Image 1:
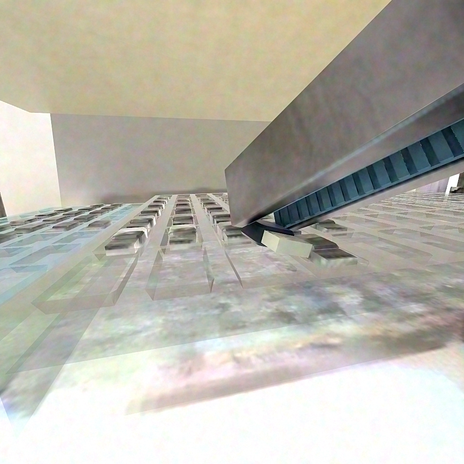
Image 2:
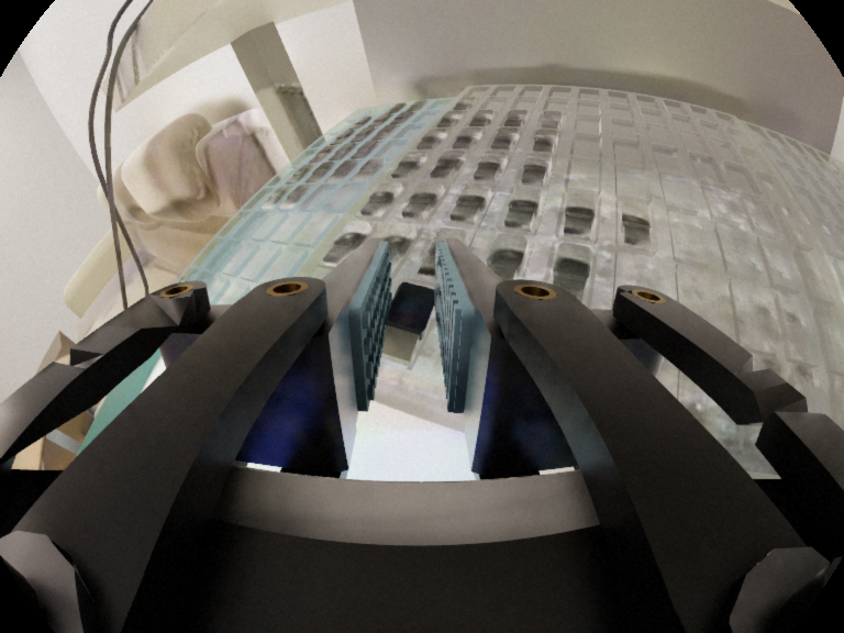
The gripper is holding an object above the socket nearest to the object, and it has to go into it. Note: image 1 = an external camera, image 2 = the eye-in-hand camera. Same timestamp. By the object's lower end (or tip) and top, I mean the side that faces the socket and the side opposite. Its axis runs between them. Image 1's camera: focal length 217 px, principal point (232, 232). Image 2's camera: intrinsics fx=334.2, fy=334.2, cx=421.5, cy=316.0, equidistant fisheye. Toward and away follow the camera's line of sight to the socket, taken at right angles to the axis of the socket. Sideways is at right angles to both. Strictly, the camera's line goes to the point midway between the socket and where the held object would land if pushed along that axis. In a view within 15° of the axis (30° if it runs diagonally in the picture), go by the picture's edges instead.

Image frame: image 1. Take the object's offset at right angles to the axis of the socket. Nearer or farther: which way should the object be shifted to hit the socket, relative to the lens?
Farther
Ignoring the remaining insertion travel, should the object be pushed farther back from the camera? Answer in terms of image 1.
Yes.
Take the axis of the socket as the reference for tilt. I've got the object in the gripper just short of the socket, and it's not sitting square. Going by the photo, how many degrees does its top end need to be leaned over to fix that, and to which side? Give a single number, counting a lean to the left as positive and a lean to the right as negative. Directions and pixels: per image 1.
15°
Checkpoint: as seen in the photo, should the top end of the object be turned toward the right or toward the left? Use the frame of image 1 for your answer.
left
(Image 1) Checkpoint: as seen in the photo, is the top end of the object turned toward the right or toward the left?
right
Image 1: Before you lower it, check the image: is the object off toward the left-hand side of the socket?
No
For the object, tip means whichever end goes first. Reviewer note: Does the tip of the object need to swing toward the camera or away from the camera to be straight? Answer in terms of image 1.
The tip needs to swing 7° away from the camera.
